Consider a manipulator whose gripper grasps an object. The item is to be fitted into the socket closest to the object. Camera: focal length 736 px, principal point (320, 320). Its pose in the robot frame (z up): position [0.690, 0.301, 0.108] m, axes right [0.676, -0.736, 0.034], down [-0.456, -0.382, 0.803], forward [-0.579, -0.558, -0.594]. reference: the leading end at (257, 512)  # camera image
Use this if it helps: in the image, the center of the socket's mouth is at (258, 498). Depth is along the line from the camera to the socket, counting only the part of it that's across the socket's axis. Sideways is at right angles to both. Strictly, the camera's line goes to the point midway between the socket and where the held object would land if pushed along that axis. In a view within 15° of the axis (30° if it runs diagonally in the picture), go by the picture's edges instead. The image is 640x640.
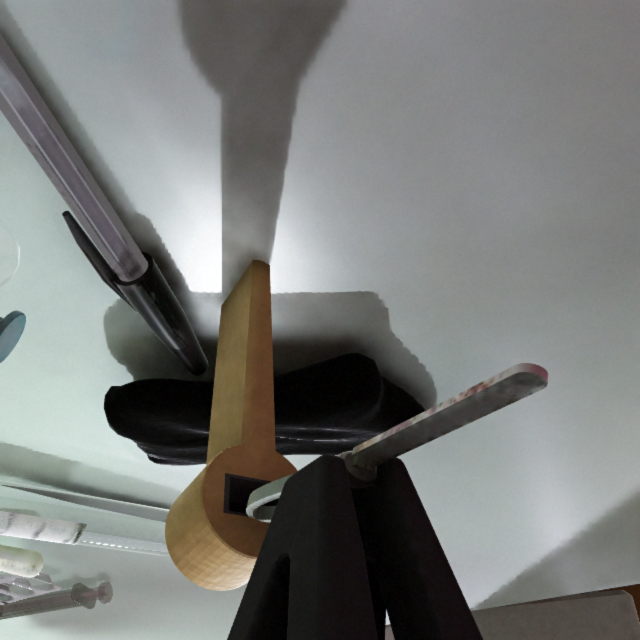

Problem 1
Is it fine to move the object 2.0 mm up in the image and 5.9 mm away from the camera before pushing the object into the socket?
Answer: No. Tilt the object's rear end 6.3 degrees up in the image and 8.1 degrees away from the camera, pivoting on its leading end. Turn it 12.2 degrees counterclockwise, as seen from its rear end. Then make that move, and guide it straight in.
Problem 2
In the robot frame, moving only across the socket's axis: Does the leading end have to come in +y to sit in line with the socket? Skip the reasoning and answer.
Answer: no
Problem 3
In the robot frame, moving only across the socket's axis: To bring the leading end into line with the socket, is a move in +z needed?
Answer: no
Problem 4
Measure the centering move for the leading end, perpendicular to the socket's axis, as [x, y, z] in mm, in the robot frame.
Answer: [0.7, -2.5, -5.6]
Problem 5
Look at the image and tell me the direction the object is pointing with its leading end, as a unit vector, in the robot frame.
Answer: [-0.95, -0.27, -0.18]
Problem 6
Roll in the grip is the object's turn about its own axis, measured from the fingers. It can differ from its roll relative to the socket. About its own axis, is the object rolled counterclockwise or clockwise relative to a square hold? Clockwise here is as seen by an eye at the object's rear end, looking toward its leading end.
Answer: clockwise
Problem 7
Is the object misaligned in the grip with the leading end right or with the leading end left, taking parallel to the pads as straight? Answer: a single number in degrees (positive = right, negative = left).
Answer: 0.9
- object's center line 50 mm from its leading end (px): (387, 449)
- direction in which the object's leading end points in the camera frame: [-0.45, 0.39, 0.80]
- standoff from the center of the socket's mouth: 5.8 mm
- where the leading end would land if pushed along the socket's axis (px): (246, 522)
